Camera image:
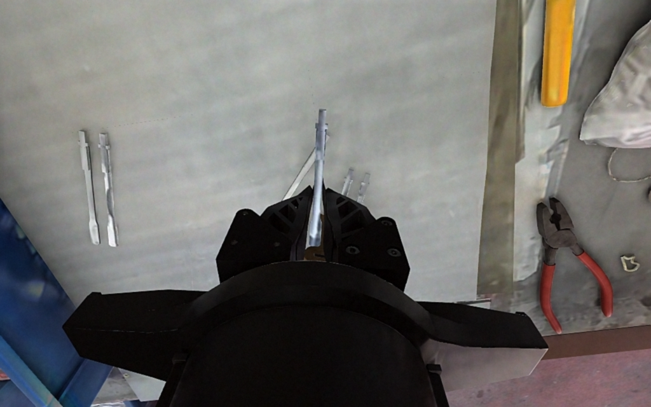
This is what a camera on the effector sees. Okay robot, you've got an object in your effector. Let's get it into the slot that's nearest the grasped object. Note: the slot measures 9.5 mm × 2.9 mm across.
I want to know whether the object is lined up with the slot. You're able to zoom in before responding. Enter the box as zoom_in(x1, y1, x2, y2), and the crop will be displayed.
zoom_in(270, 190, 370, 290)
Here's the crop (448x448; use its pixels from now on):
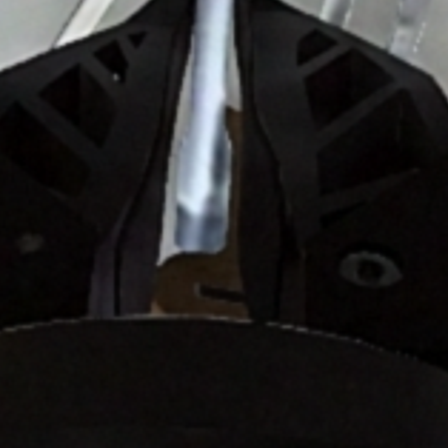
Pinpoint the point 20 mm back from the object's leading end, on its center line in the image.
(205, 144)
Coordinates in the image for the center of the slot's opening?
(230, 295)
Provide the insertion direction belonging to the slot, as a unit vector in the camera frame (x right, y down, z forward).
[-0.22, 0.87, 0.44]
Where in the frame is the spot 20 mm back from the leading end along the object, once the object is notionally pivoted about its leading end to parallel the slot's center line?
(227, 140)
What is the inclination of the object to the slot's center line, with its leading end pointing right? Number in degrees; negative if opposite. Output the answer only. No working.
8
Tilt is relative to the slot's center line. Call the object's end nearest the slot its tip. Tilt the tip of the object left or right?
Left
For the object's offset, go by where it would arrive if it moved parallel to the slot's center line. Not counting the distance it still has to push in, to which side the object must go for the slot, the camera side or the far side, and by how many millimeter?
To the camera side, 4 mm.
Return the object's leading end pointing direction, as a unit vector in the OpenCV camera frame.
[-0.06, 0.85, 0.53]
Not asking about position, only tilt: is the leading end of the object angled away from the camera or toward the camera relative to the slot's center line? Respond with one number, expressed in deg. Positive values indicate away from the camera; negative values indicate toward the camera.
6
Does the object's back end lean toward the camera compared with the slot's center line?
yes
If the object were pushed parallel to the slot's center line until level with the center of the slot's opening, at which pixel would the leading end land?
(195, 269)
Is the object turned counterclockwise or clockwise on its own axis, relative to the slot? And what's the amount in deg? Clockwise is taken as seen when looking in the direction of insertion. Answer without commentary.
0 deg
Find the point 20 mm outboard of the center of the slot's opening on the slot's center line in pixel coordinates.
(259, 186)
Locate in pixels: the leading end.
(199, 251)
